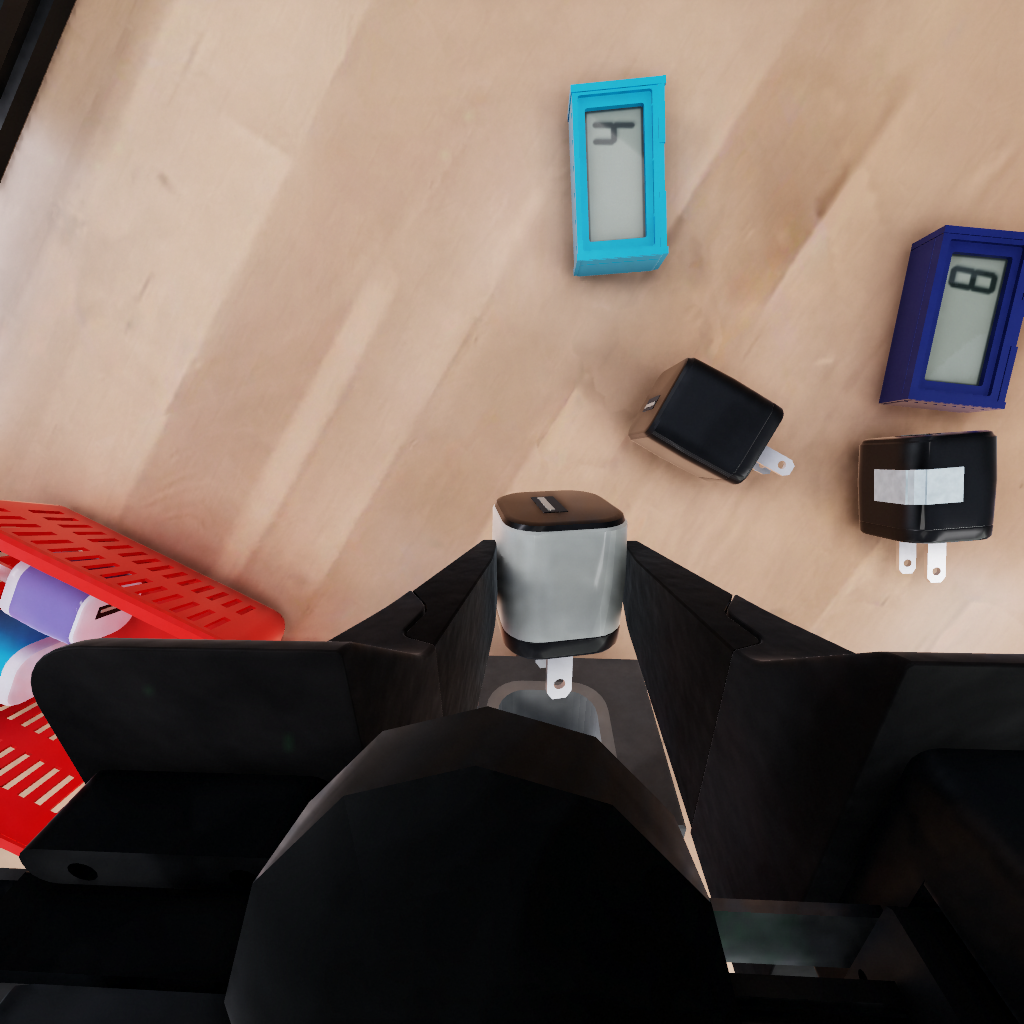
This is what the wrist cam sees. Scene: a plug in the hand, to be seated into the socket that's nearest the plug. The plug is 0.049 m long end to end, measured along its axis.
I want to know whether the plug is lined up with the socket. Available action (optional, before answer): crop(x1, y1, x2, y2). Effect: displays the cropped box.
crop(230, 380, 820, 970)
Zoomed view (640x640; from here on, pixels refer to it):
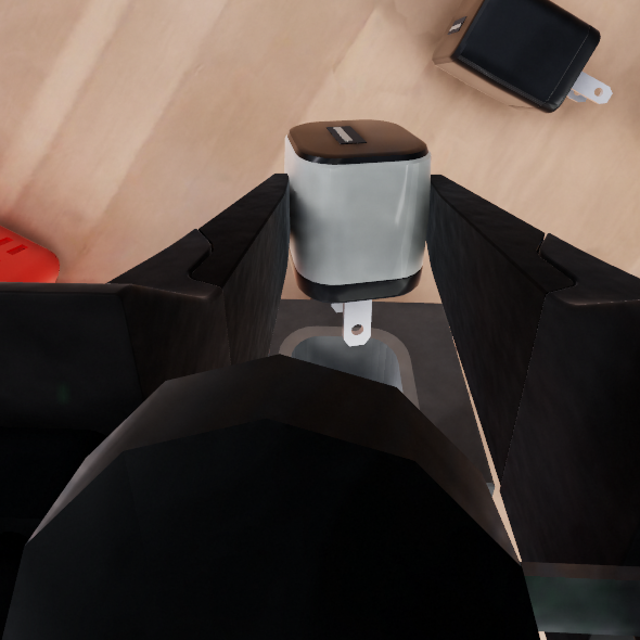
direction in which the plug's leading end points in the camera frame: [0.00, 0.96, 0.29]
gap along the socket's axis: 28 mm
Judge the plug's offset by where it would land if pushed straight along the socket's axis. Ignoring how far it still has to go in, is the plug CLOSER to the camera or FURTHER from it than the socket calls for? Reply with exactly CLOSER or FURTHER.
CLOSER
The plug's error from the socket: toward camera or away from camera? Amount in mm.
Toward camera, 6 mm.
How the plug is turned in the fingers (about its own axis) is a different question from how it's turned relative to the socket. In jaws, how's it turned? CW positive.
-13°
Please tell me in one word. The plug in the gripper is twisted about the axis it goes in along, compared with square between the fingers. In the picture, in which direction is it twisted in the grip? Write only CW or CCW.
CCW
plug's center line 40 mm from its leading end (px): (353, 173)
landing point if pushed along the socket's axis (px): (345, 401)
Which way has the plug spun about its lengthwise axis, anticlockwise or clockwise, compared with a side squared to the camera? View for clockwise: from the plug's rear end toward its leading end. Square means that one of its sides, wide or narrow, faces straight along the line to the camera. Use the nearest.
anticlockwise
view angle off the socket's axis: 37 degrees
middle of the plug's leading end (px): (349, 325)
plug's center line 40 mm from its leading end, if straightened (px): (355, 187)
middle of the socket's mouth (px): (344, 383)
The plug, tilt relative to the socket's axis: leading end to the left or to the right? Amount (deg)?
right, 1 degree
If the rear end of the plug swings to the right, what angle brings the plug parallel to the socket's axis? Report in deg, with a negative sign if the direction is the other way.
1
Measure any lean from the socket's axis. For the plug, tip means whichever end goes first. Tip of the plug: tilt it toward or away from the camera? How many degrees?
Away, 10°
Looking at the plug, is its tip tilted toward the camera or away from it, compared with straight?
toward
